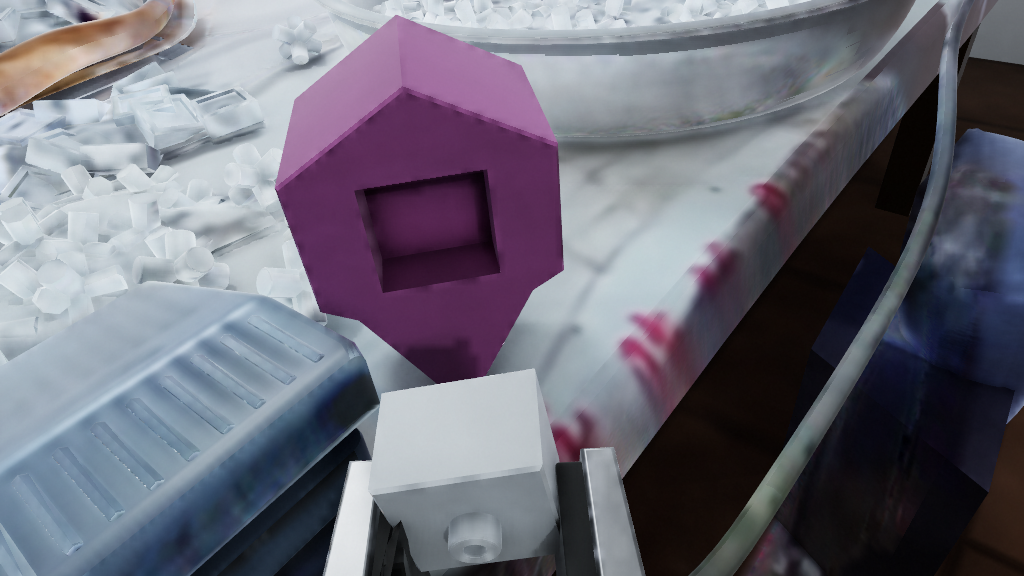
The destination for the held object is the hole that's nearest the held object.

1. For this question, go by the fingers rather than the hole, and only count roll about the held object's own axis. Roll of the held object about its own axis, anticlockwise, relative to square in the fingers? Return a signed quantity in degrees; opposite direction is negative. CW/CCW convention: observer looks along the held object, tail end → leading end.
9.6

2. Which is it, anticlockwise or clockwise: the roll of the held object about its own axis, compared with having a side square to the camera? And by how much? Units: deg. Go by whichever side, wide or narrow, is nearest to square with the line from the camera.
Anticlockwise, 13.7°

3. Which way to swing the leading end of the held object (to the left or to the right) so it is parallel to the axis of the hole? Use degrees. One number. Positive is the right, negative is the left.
-7.2

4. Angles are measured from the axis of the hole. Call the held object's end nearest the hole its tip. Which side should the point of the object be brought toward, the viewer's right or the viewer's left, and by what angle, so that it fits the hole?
The viewer's left, 7.2°

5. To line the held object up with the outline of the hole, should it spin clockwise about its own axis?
Yes

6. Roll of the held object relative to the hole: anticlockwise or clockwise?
Anticlockwise

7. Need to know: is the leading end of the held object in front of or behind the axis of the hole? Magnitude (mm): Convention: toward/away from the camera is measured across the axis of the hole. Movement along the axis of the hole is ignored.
Behind, 4 mm

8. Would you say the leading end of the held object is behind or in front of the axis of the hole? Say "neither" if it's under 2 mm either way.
Behind

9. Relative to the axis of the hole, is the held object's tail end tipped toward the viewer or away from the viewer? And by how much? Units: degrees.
Away, 2.0°

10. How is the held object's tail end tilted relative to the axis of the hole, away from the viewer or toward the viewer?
Away
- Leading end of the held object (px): [475, 425]
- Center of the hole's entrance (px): [432, 234]
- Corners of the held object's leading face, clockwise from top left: [381, 390], [534, 366], [558, 456], [425, 475]
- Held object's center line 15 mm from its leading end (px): [475, 541]
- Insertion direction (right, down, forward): [-0.16, -0.62, 0.77]
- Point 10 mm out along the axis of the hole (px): [436, 272]
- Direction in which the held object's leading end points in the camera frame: [-0.04, -0.66, 0.75]
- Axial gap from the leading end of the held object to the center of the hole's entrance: 36 mm
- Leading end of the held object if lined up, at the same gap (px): [452, 405]
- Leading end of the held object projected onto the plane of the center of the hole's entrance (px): [449, 253]
